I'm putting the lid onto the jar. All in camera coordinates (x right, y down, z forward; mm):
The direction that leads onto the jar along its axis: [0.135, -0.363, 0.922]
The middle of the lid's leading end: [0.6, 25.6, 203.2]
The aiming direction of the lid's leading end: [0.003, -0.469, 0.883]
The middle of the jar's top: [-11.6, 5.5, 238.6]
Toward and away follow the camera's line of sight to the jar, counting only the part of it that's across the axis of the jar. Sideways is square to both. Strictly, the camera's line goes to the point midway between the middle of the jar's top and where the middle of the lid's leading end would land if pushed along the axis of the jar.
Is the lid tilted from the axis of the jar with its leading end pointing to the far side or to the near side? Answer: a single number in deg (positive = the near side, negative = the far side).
4
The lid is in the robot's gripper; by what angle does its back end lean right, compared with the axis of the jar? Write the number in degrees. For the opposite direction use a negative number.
9
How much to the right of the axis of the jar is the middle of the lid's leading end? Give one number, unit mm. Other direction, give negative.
18.4
